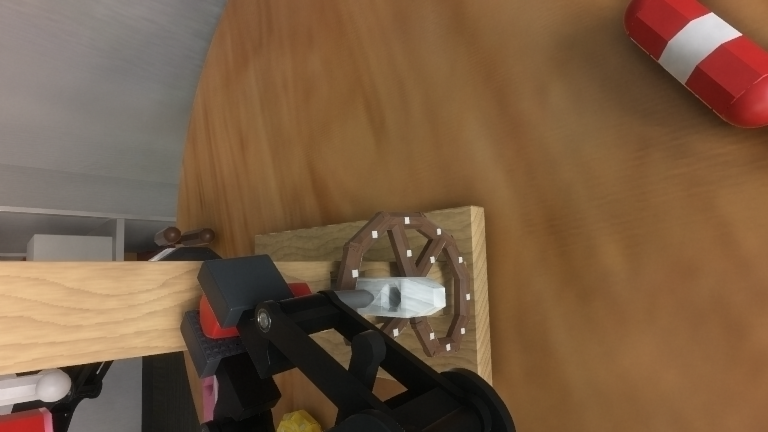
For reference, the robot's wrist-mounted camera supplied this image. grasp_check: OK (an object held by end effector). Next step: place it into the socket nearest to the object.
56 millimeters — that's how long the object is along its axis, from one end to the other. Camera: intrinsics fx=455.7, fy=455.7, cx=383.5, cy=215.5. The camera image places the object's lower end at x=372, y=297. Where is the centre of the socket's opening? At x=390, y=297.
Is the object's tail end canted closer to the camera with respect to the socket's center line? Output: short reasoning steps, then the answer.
If it were straight, the object would be seen about 47° from end-on
It's seen about 51° from end-on
Its tail end leans 51 - 47 = 4° farther from the camera, so its leading end points closer to the camera
So: no

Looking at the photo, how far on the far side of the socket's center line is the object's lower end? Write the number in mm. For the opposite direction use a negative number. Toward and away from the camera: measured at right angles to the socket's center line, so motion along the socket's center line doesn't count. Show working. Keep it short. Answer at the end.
Leading end at x=372, y=297, socket at x=390, y=297
Gap along the axis ≈ 3.0 mm
Pushed straight in, it lands at x=378, y=297
Its miss has a component of 12.1 px farther from the camera
Scale that way ≈ 2.05 px/mm
Offset = 12.1 / 2.05 = 5.9 mm
So: 5.9

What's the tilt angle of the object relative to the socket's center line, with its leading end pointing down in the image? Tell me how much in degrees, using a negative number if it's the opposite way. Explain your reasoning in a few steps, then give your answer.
Leading end at x=372, y=297
50 mm back along its center line: x=229, y=310
If it were straight, that would be at x=235, y=307
The difference has a component of 2.3 px down in the image
At about 3.79 px/mm, that's 2.3 / 3.79 = 0.6 mm
Its tail end leans asin(0.6 / 50) = 1° that way, so its leading end points up in the image
So: -1
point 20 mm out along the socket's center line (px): x=345, y=300
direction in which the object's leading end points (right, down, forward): [0.76, 0.04, 0.65]
